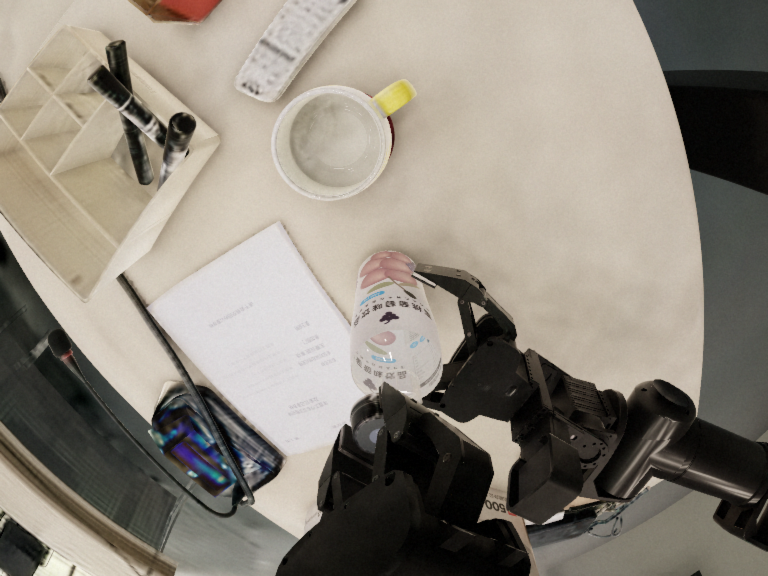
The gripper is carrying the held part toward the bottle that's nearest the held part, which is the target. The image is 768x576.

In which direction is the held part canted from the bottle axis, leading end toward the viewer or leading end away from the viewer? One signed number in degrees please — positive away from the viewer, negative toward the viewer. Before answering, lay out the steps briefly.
Leading end at x=377, y=414
10 mm back along its center line: x=378, y=424
If it were straight, that would be at x=377, y=426
The difference has a component of 1.4 px toward the viewer
At about 1.17 px/mm, that's 1.4 / 1.17 = 1.2 mm
Its tail end leans asin(1.2 / 10) = 7° that way, so its leading end points away from the viewer
So: +7
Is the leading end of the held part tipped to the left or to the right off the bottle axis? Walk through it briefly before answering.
Leading end at x=377, y=414
10 mm back along its center line: x=378, y=424
If it were straight, that would be at x=377, y=426
The difference has a component of 1.3 px to the right
At about 1.76 px/mm, that's 1.3 / 1.76 = 0.7 mm
Its tail end leans asin(0.7 / 10) = 4° that way, so its leading end points to the left
So: left
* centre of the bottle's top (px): x=400, y=406
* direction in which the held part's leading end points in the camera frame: [-0.10, -0.32, 0.94]
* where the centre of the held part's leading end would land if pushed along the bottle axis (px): x=376, y=406
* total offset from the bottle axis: 14.4 mm
